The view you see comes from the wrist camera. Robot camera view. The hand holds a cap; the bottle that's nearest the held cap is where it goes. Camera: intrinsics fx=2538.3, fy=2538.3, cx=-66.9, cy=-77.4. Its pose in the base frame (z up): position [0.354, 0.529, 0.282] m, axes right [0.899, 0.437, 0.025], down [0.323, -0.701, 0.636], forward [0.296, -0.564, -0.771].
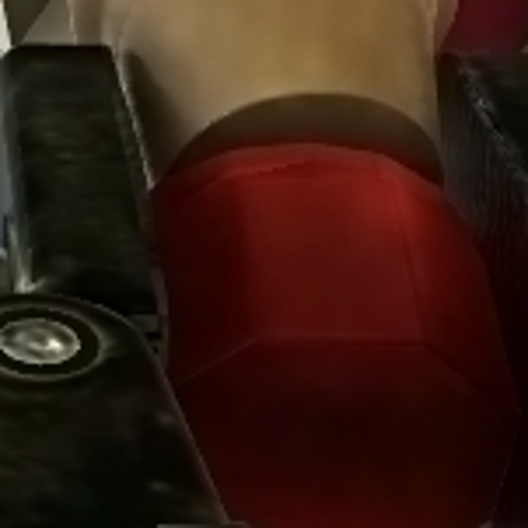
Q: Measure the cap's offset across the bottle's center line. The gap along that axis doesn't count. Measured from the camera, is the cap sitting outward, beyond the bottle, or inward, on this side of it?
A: Outward
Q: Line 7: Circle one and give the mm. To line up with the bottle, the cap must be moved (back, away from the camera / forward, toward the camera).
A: Forward, toward the camera, 4.8 mm
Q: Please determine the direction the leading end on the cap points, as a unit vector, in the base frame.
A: [0.00, 0.02, -1.00]
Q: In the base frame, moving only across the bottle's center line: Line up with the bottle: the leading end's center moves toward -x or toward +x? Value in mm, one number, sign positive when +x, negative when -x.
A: -1.3
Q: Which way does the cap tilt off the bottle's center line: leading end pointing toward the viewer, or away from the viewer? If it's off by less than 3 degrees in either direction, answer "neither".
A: neither
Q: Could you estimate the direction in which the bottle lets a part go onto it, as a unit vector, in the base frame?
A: [0.00, 0.00, -1.00]
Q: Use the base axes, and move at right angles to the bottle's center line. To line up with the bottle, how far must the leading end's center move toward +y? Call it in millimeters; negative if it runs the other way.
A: +5.1
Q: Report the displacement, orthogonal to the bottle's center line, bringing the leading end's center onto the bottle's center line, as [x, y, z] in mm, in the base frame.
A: [-1.3, 5.1, 0.0]
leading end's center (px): [281, 275]
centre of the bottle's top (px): [301, 196]
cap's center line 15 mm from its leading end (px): [313, 472]
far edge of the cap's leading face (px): [304, 395]
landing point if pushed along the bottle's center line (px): [277, 253]
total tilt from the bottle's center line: 1 degree
